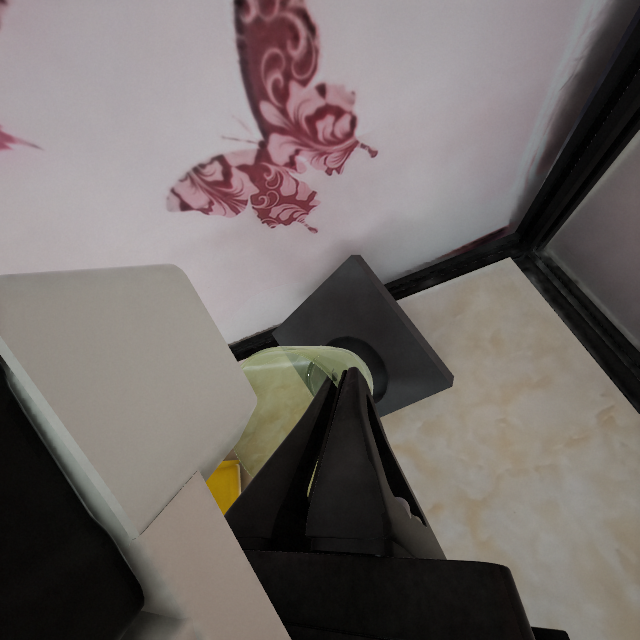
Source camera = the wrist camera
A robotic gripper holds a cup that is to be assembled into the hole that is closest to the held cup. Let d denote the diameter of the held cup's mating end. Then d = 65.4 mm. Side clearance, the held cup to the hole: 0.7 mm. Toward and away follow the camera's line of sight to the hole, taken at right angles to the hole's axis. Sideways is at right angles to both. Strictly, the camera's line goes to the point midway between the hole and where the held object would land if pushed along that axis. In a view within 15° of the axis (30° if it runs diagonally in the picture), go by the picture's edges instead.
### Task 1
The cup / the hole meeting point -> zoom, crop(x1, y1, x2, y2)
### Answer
crop(220, 300, 450, 530)
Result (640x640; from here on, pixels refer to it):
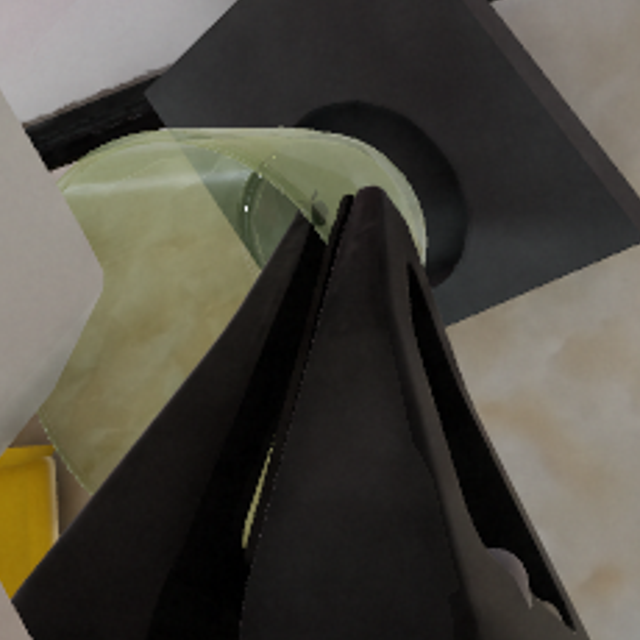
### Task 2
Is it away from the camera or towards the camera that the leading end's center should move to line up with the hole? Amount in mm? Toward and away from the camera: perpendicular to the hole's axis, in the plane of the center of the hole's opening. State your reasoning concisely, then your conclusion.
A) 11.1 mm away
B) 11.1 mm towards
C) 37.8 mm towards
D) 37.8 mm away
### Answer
Leading end at (330, 229), hole at (363, 202)
Gap along the axis ≈ 8.1 mm
Pushed straight in, it lands at (341, 219)
Its miss has a component of 27.7 px away from the camera
Scale that way ≈ 2.5 px/mm
Offset = 27.7 / 2.5 = 11.1 mm
Answer: B
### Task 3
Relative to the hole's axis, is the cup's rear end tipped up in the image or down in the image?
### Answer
Up
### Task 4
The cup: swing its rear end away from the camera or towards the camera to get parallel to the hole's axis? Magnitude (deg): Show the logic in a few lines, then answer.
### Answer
Leading end at (330, 229)
50 mm back along its center line: (261, 279)
If it were straight, that would be at (240, 311)
The difference has a component of 32.2 px towards the camera
At about 2.79 px/mm, that's 32.2 / 2.79 = 11.5 mm
Its rear end leans asin(11.5 / 50) = 13° that way, so its leading end points away from the camera
Answer: Away, 13 degrees
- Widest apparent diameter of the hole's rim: 217 px
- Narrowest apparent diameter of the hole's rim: 172 px
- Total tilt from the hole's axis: 14 degrees
